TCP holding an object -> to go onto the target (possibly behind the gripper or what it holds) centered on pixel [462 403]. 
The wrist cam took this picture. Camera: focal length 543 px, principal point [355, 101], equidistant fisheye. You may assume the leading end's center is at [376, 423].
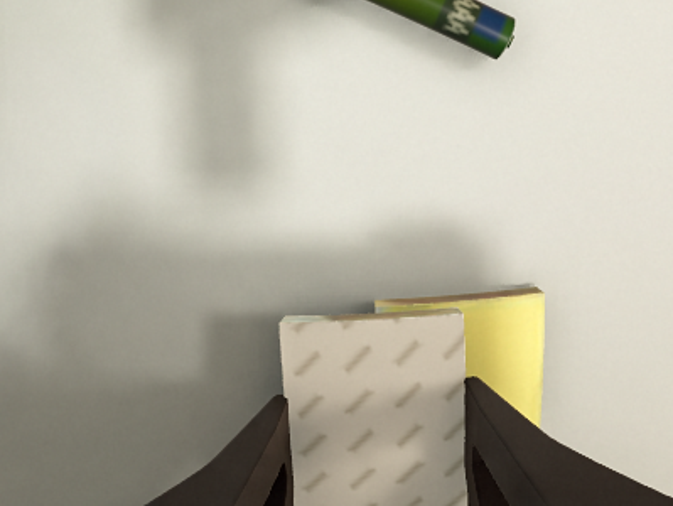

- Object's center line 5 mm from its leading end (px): [377, 431]
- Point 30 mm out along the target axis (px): [488, 472]
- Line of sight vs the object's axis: 22°
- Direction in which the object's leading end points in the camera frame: [0.02, 0.21, 0.98]
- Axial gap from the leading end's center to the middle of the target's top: 8 mm

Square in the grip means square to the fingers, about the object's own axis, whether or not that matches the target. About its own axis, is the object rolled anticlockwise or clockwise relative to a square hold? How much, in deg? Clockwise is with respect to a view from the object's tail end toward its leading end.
1° anticlockwise

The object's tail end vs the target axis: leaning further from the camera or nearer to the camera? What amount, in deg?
7° nearer

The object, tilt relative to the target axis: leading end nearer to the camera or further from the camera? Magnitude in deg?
7° further
